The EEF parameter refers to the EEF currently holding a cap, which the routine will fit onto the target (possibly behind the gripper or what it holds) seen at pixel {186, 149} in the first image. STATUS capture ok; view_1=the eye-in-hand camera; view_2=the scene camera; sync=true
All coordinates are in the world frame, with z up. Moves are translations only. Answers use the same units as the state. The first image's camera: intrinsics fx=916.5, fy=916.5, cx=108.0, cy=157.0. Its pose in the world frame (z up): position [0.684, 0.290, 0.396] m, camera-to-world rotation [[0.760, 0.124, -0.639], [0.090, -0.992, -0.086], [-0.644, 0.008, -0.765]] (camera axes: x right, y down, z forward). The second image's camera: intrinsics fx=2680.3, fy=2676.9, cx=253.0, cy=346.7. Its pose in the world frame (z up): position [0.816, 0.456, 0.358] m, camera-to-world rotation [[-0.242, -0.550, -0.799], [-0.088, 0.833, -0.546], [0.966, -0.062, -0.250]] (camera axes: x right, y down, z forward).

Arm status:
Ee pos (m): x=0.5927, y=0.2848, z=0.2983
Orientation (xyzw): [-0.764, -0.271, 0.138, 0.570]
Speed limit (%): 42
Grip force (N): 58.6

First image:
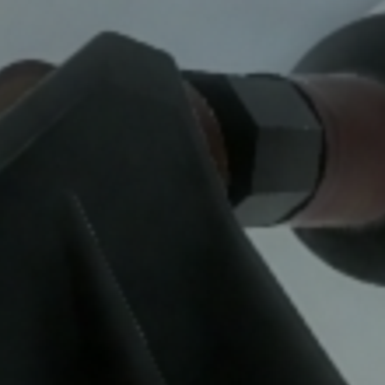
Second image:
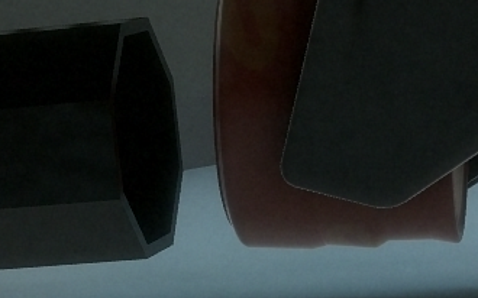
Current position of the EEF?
x=0.5927, y=0.2848, z=0.2983
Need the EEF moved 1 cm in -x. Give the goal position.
x=0.5827, y=0.2848, z=0.2983
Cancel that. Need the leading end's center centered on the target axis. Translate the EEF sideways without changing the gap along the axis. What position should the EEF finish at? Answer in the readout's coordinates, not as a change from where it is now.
x=0.5920, y=0.2883, z=0.2983
